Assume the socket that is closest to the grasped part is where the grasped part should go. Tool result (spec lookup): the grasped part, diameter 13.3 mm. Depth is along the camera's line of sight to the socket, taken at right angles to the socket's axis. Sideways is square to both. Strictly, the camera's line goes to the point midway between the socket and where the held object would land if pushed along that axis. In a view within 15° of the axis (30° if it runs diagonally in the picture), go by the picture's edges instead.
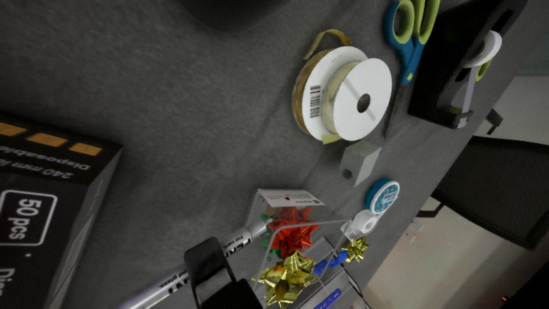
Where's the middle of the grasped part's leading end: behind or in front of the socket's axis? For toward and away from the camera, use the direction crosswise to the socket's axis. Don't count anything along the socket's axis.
In front

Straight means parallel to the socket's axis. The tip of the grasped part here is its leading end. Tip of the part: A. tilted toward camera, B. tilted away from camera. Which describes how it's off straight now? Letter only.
A

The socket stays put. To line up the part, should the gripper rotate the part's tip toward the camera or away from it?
Rotate the tip 6° away from the camera.
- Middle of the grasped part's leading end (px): [271, 219]
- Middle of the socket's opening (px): [346, 173]
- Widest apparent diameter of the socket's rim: 12 px
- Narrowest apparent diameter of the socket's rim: 9 px
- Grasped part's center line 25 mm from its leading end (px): [245, 235]
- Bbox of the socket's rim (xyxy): [341, 168, 352, 179]
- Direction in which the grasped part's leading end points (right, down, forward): [0.82, -0.32, 0.48]
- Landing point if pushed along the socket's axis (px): [348, 170]
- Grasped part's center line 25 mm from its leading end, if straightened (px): [246, 235]
